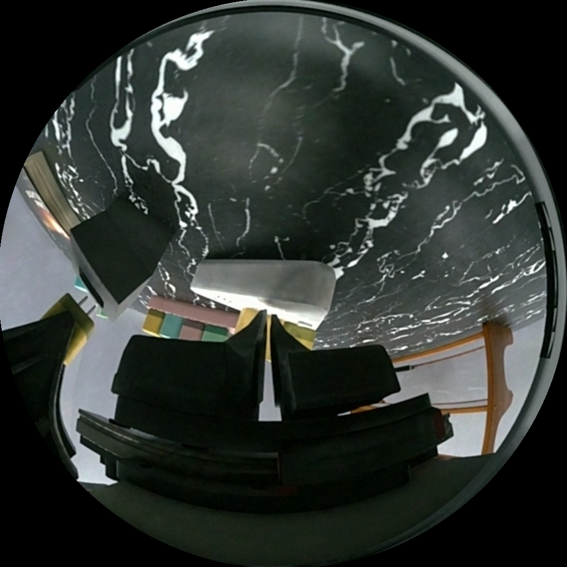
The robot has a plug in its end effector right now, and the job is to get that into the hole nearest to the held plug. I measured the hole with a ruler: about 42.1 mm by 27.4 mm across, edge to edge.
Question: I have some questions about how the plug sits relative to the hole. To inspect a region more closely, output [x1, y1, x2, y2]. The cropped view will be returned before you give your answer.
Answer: [50, 230, 170, 350]
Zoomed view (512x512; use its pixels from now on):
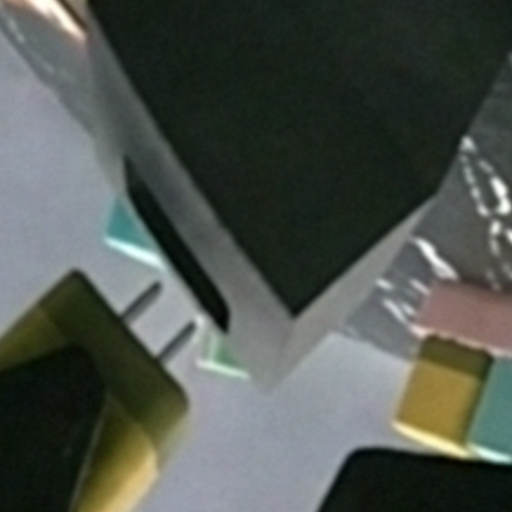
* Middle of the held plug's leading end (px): (177, 305)
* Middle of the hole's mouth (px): (173, 248)
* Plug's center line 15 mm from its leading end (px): (135, 348)
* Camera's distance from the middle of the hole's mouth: 20.3 cm
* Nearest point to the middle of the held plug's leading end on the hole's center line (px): (159, 260)
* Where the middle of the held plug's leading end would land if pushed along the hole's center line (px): (190, 293)
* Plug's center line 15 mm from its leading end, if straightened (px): (133, 348)
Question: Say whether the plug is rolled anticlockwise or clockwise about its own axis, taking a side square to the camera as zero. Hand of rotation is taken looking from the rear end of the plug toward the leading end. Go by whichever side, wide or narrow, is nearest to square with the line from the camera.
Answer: Anticlockwise
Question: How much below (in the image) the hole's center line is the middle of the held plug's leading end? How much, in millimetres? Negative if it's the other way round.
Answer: 10.2
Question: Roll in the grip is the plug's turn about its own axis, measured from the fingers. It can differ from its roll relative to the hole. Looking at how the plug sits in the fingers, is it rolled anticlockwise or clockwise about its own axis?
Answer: Anticlockwise
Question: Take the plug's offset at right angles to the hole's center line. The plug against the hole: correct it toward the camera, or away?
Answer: toward the camera
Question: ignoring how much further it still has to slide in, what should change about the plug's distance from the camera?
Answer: make it closer
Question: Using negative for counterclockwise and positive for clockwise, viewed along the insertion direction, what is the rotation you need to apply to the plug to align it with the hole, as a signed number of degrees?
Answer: +6°
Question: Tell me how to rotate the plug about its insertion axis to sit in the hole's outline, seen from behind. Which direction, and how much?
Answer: Clockwise, 6 degrees
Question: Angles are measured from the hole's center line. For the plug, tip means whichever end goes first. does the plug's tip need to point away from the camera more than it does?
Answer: no
